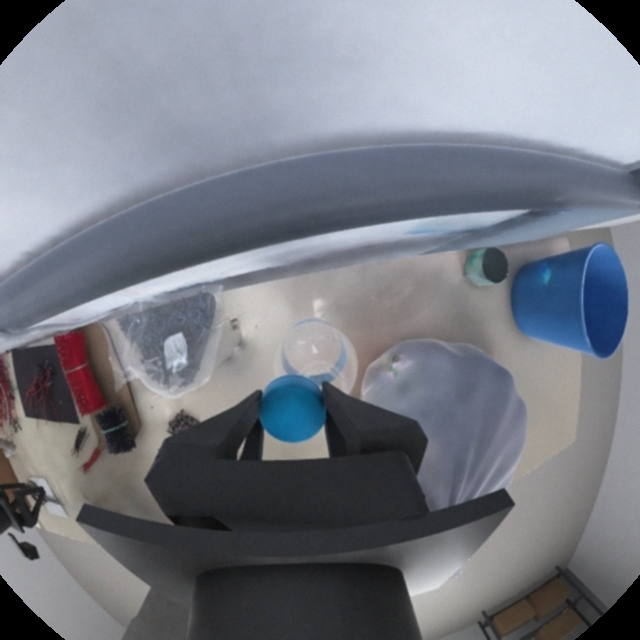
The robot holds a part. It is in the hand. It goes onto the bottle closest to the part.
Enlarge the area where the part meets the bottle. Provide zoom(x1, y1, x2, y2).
zoom(210, 300, 400, 490)
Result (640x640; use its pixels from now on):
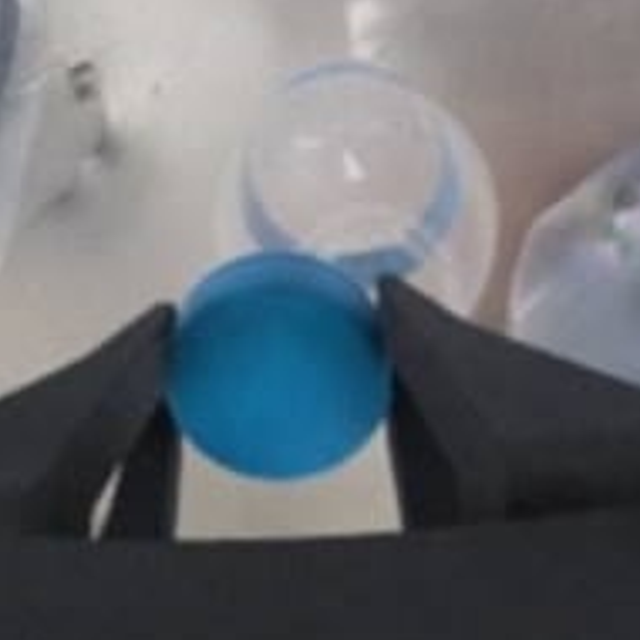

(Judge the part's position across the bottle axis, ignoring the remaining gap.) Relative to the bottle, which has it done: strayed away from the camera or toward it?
away

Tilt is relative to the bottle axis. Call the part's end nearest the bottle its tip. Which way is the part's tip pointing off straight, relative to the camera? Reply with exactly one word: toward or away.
toward

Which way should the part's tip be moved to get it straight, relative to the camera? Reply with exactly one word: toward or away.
away

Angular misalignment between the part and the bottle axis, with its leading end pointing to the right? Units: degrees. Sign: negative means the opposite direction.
-0.3

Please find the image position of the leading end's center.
(279, 348)

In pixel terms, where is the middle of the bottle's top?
(375, 317)

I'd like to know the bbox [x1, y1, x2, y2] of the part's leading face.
[174, 249, 385, 437]

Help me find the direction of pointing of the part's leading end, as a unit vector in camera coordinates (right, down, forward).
[-0.06, -0.16, 0.99]

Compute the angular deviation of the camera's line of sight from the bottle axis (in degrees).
18.7

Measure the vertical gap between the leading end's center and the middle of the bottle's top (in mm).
3.7

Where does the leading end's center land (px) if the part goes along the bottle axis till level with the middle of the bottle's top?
(280, 340)
